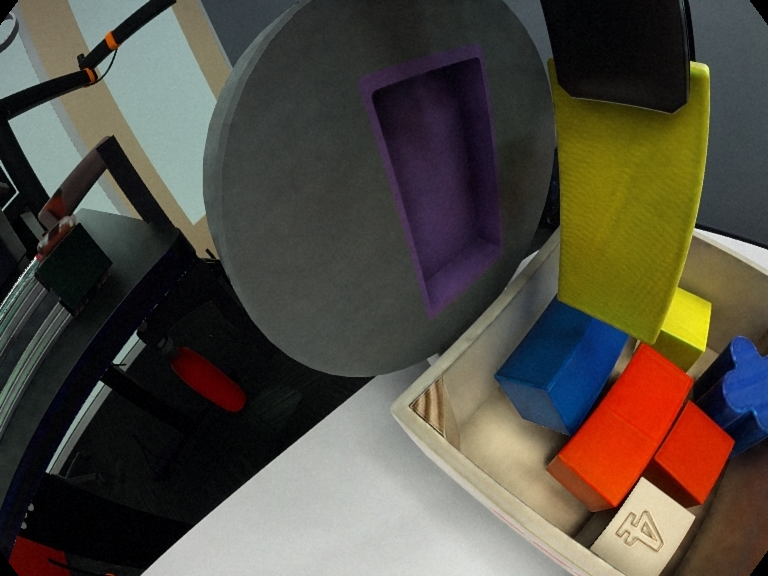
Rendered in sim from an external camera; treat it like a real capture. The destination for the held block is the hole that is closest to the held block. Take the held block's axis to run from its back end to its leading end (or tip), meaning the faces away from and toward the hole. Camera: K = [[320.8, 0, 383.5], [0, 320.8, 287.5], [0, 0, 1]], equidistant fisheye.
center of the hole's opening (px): [456, 191]
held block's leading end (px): [583, 176]
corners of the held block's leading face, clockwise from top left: [542, 57], [594, 52], [597, 247], [554, 300]
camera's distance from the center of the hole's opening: 8.3 cm
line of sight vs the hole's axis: 51°

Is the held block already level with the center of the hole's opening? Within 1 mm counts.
no
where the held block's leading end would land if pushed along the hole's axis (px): [498, 152]

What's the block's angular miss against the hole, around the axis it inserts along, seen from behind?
3 degrees clockwise

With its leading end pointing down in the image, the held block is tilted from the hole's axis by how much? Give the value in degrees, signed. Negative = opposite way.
+5

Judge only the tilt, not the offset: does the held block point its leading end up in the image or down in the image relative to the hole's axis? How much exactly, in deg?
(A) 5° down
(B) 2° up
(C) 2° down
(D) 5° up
A

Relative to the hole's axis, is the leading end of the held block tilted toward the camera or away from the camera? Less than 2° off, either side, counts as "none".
away

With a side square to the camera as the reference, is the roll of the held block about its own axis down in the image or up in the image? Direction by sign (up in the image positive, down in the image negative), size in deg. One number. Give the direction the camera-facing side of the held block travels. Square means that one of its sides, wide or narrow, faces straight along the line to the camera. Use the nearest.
-24

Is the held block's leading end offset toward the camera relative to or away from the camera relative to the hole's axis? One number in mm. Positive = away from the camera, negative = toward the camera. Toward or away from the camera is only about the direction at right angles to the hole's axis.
+14.0

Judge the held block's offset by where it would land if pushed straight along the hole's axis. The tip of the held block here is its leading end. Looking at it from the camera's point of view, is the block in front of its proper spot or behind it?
behind
